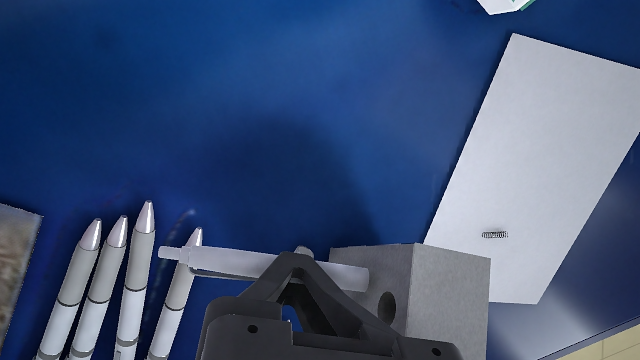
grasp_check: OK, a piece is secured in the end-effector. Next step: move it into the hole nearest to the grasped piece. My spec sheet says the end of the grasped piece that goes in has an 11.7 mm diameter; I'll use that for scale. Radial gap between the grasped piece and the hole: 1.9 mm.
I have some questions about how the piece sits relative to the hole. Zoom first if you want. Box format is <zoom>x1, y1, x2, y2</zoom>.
<zoom>290, 210, 440, 360</zoom>
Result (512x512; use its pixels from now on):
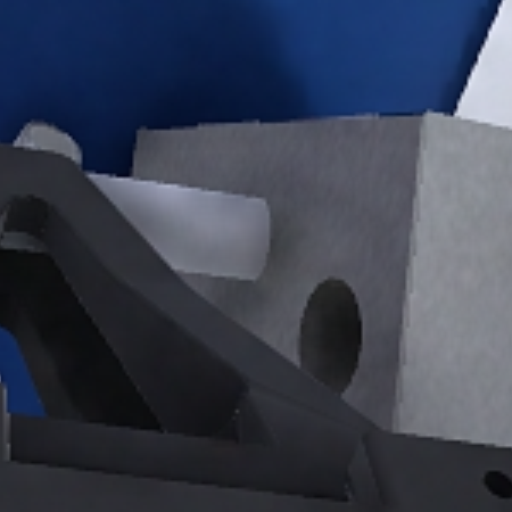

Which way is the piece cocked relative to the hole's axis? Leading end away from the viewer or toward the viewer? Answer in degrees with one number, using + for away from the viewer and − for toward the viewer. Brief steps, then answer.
If it were straight, the piece would be seen about 62° from end-on
It's seen about 71° from end-on
Its back end leans 71 - 62 = 9° away from the viewer, so its leading end points toward the viewer
Final answer: -9

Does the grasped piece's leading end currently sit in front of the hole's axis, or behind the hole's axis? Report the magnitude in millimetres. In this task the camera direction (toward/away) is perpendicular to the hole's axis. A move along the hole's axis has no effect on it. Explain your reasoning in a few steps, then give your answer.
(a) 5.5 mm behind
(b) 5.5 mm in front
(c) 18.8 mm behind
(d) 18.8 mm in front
Leading end at [256, 239], hole at [329, 338]
Gap along the axis ≈ 1.9 mm
Pushed straight in, it lands at [268, 241]
Its miss has a component of 70.9 px away from the viewer
Scale that way ≈ 3.77 px/mm
Offset = 70.9 / 3.77 = 18.8 mm
Final answer: c

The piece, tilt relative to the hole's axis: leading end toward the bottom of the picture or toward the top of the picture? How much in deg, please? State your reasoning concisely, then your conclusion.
Leading end at [256, 239]
10 mm back along its center line: [189, 230]
If it were straight, that would be at [193, 228]
The difference has a component of 1.8 px toward the bottom of the picture
At about 7.32 px/mm, that's 1.8 / 7.32 = 0.2 mm
Its back end leans asin(0.2 / 10) = 1° that way, so its leading end points toward the top of the picture
Final answer: Up, 1°

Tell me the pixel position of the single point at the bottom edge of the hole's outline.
[322, 401]

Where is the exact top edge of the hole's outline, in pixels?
[335, 277]

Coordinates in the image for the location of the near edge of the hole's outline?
[361, 345]
